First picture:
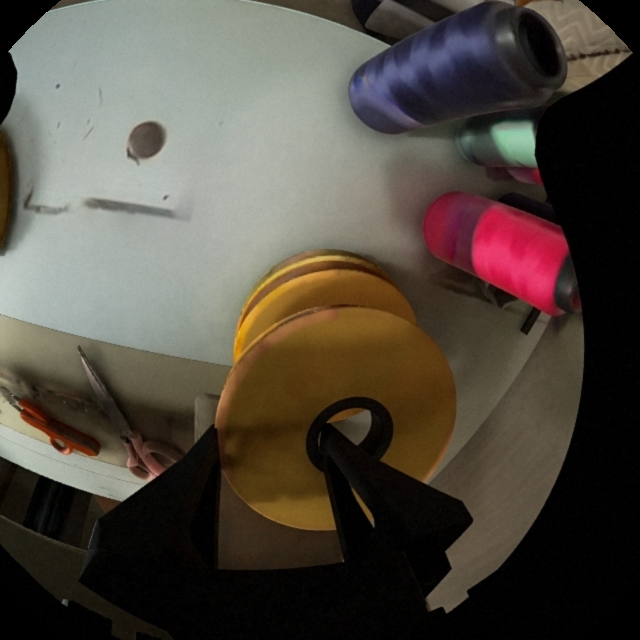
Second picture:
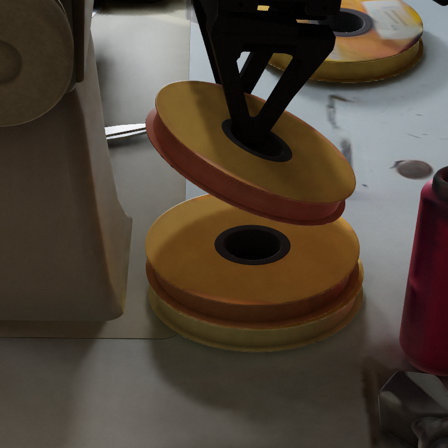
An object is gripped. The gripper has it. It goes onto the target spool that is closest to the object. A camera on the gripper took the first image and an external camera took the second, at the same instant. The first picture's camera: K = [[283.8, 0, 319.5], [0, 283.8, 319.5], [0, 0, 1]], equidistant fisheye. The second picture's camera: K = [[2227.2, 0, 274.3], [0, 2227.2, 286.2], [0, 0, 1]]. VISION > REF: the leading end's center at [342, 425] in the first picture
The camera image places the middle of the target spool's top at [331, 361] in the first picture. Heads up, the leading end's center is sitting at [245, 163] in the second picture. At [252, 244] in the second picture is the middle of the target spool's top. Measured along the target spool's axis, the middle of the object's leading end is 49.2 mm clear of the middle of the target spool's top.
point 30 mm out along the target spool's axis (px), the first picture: [344, 393]
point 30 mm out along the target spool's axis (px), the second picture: [253, 198]
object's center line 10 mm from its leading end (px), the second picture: [253, 148]
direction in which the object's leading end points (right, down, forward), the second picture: [-0.42, 0.80, 0.42]
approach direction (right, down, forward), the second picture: [-0.03, 0.84, 0.54]
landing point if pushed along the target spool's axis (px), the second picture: [244, 239]
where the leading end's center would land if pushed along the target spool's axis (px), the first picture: [322, 365]
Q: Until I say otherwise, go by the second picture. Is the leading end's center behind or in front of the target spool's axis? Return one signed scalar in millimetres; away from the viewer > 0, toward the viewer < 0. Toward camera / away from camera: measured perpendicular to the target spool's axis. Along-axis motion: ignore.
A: 4.9
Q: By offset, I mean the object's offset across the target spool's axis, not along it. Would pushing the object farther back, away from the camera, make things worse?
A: Yes
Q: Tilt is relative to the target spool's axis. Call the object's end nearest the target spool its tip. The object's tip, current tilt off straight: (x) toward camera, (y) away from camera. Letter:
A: x
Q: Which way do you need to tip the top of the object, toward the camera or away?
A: toward
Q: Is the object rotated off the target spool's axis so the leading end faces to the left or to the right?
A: left
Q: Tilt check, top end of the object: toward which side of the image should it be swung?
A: Left
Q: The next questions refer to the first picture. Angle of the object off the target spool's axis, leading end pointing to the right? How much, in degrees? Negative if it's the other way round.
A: -9
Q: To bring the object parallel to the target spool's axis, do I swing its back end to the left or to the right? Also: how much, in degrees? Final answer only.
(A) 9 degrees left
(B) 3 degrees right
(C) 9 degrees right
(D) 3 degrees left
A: A
